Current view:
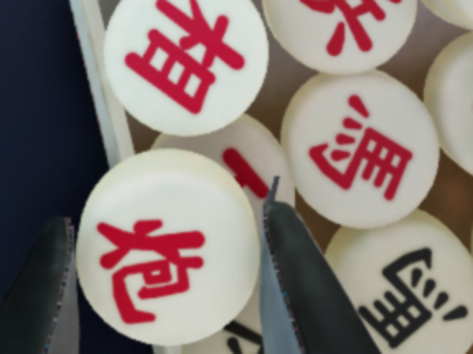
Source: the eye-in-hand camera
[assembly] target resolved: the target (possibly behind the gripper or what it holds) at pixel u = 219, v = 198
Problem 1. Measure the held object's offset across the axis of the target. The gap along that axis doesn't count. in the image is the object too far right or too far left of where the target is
too far left
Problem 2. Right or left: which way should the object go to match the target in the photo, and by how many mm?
Right, 8.7 mm
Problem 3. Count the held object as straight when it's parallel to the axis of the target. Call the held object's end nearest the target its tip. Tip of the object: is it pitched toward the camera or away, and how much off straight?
Toward, 9°
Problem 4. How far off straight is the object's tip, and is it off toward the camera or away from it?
9°, toward the camera
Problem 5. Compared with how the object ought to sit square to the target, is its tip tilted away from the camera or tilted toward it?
Toward it
